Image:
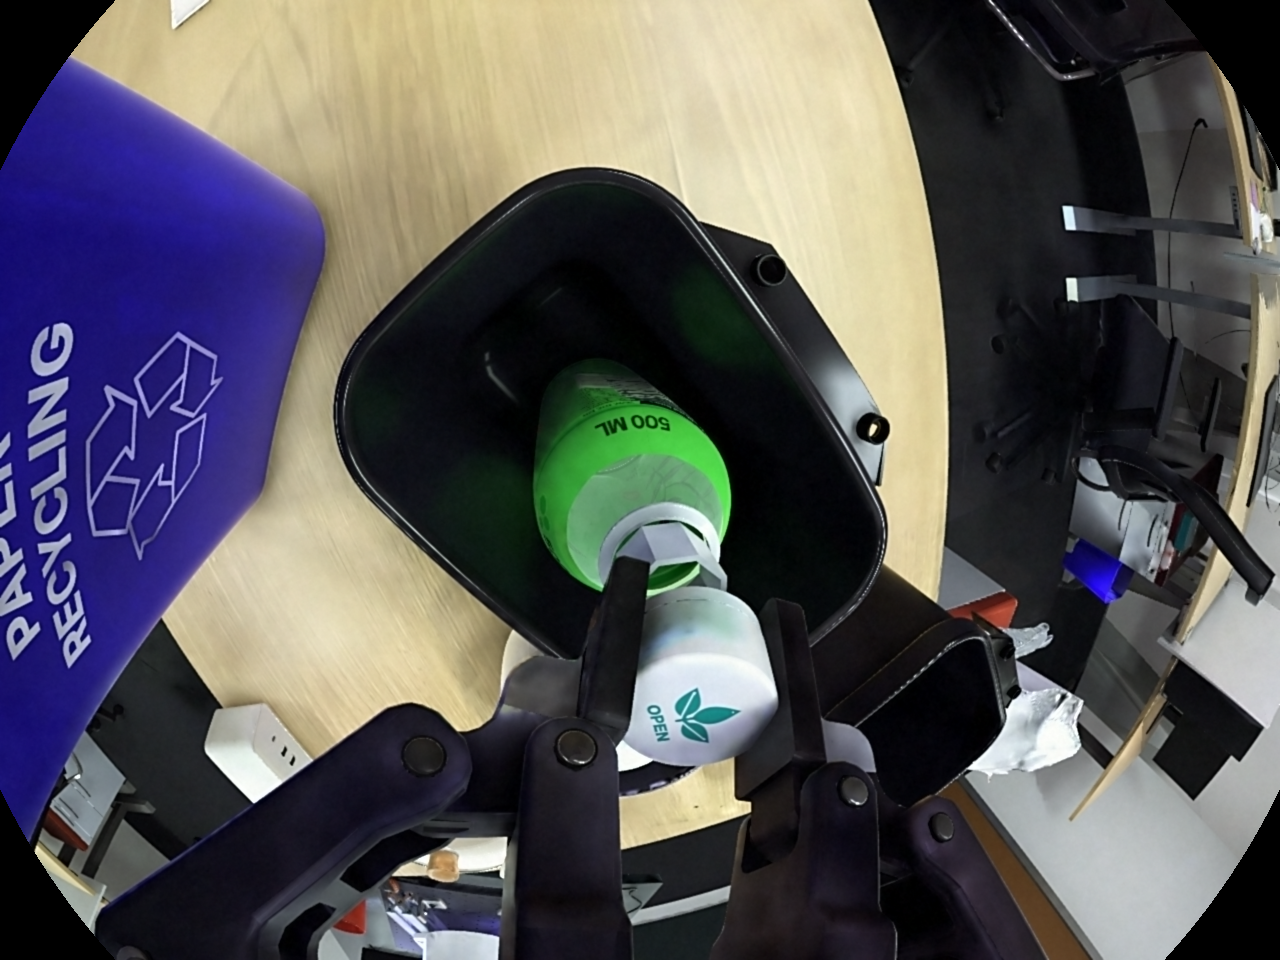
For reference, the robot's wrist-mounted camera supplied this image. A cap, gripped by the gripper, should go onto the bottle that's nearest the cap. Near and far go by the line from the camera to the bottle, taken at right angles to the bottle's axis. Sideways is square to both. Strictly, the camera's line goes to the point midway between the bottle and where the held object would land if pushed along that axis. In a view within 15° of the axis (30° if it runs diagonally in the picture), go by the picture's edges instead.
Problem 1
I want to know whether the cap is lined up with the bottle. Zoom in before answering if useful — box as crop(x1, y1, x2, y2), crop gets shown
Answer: crop(580, 520, 880, 820)
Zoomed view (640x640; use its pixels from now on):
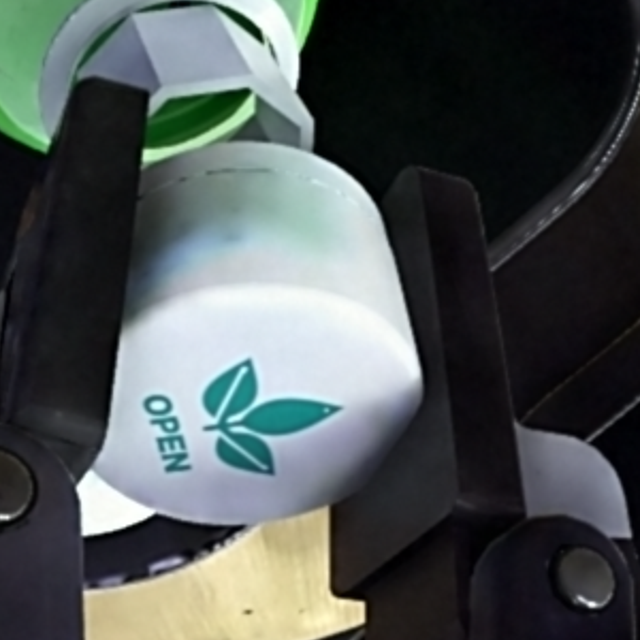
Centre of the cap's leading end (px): (234, 267)
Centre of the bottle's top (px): (209, 173)
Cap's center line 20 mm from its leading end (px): (246, 417)
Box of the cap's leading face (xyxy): [81, 140, 385, 372]
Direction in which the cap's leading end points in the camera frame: [0.03, -0.34, 0.94]
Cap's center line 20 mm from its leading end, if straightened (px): (296, 412)
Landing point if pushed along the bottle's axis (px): (204, 195)

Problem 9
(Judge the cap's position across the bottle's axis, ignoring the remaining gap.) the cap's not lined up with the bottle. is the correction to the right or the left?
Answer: to the right

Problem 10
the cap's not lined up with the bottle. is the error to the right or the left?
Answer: to the left

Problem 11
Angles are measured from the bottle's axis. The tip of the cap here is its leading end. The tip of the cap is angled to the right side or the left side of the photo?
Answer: It is angled to the right side.

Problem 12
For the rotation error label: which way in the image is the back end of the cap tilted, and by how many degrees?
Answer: Left, 11°

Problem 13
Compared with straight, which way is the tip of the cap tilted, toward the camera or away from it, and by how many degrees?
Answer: Away from the camera, 4°

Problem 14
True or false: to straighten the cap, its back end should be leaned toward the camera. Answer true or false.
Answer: false

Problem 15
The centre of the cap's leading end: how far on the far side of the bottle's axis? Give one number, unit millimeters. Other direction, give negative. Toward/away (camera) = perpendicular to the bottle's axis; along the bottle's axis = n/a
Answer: 2.4
